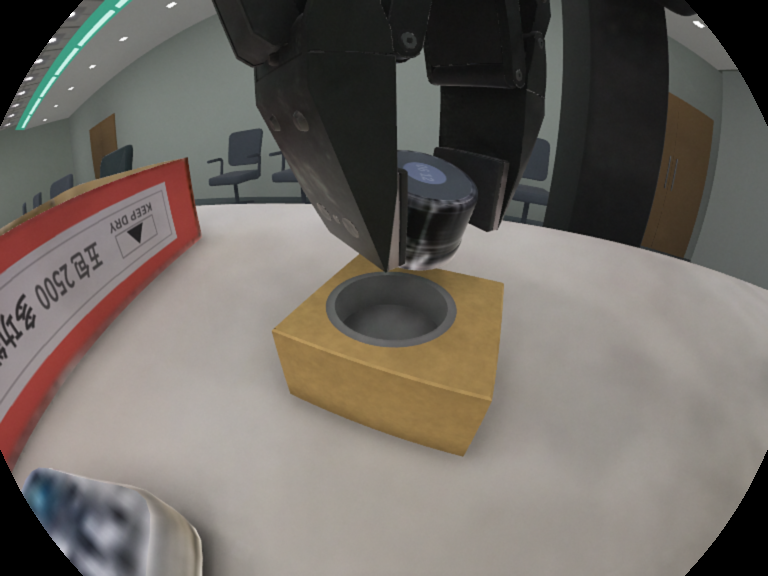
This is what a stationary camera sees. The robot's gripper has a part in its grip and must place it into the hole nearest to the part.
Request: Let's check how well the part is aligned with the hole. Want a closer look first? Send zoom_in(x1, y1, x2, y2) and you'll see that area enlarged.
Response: zoom_in(270, 80, 530, 340)
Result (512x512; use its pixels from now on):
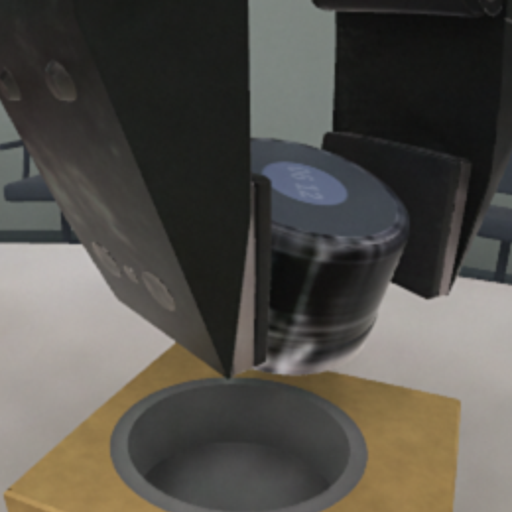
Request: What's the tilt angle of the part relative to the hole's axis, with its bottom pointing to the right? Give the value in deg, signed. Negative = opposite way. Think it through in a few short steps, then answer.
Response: Bottom at (268, 298)
20 mm back along its center line: (303, 183)
If it were straight, that would be at (275, 166)
The difference has a component of 27.1 px to the right
At about 7.44 px/mm, that's 27.1 / 7.44 = 3.6 mm
Its top leans asin(3.6 / 20) = 10° that way, so its bottom points to the left
Answer: -10
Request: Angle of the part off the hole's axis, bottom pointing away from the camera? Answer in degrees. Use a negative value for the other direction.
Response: 18
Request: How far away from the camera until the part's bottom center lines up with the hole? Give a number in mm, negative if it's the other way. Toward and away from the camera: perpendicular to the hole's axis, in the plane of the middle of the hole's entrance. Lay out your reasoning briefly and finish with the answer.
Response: Bottom at (268, 298), hole at (238, 437)
Gap along the axis ≈ 17.8 mm
Pushed straight in, it lands at (262, 400)
Its miss has a component of 38.3 px further from the camera
Scale that way ≈ 3.39 px/mm
Offset = 38.3 / 3.39 = 11.3 mm
Answer: -11.3
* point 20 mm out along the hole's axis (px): (244, 310)
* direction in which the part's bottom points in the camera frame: [-0.18, 0.63, 0.76]
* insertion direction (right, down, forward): [-0.02, 0.85, 0.52]
